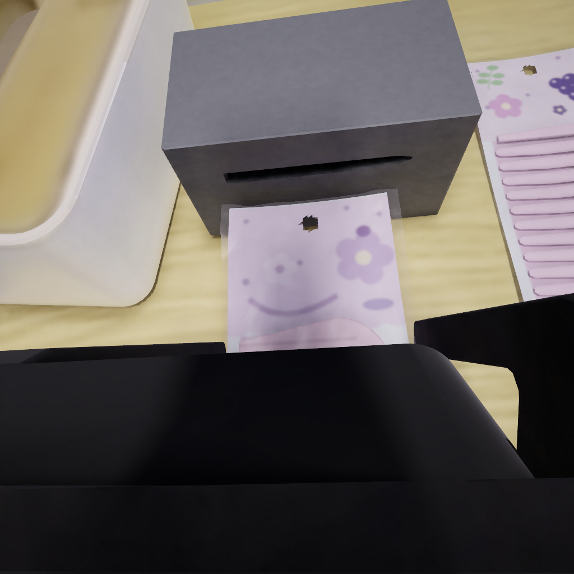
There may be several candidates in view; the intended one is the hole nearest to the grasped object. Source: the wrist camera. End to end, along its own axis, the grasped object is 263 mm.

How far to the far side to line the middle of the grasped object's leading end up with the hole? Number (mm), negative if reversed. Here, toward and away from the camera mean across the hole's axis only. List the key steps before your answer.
Leading end at (308, 197), hole at (316, 169)
Gap along the axis ≈ 4.7 mm
Pushed straight in, it lands at (307, 186)
Its miss has a component of 16.3 px to the far side
Scale that way ≈ 1.76 px/mm
Offset = 16.3 / 1.76 = 9.3 mm
Answer: -9.3
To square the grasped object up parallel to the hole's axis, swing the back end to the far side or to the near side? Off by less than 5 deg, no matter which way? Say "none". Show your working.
Leading end at (308, 197)
50 mm back along its center line: (318, 328)
If it were straight, that would be at (317, 327)
The difference has a component of 0.9 px to the far side
At about 0.91 px/mm, that's 0.9 / 0.91 = 1.0 mm
Its back end leans asin(1.0 / 50) = 1° that way, so its leading end points to the near side
Answer: none
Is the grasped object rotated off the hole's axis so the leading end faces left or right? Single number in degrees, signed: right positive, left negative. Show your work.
Leading end at (308, 197)
50 mm back along its center line: (318, 328)
If it were straight, that would be at (317, 327)
The difference has a component of 0.9 px right
At about 3.13 px/mm, that's 0.9 / 3.13 = 0.3 mm
Its back end leans asin(0.3 / 50) = 0° that way
Answer: 0
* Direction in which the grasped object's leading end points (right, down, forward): [-0.05, -0.93, 0.37]
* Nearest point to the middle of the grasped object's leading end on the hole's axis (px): (317, 180)
